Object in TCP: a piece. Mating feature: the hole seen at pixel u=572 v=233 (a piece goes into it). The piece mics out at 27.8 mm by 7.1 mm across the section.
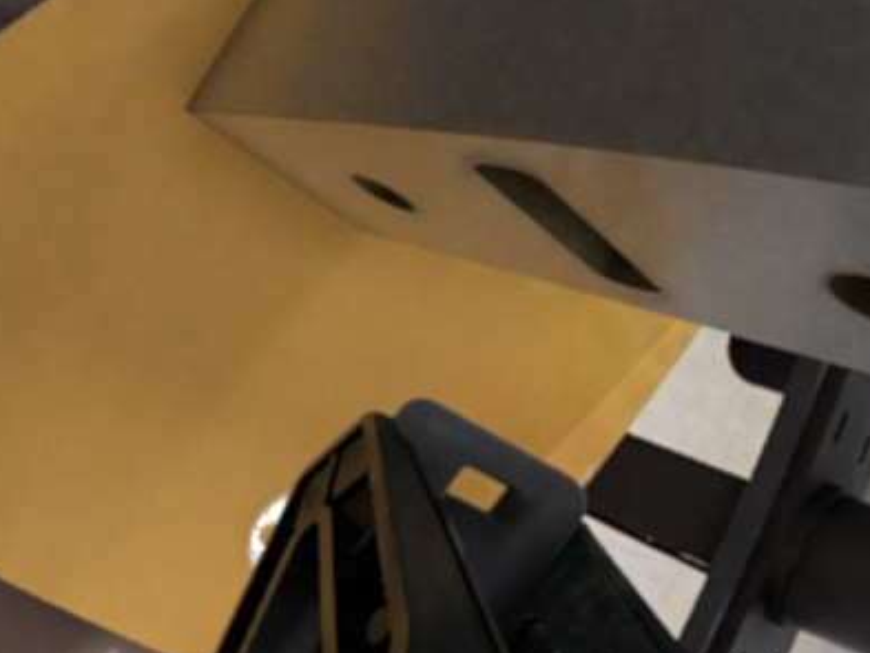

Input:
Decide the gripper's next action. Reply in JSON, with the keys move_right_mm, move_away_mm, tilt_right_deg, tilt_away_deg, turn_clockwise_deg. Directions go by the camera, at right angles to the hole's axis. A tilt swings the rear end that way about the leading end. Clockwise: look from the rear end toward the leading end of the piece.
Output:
{"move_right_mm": -4.5, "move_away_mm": 17.8, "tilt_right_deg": 10, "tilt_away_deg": -14, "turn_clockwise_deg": 14}
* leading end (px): [511, 444]
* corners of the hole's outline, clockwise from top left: [461, 160], [530, 170], [669, 298], [604, 281]
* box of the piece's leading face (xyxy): [420, 387, 595, 495]
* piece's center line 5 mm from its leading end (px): [483, 482]
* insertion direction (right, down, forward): [0.44, -0.88, 0.15]
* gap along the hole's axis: 27.5 mm
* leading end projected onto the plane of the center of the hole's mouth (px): [626, 211]
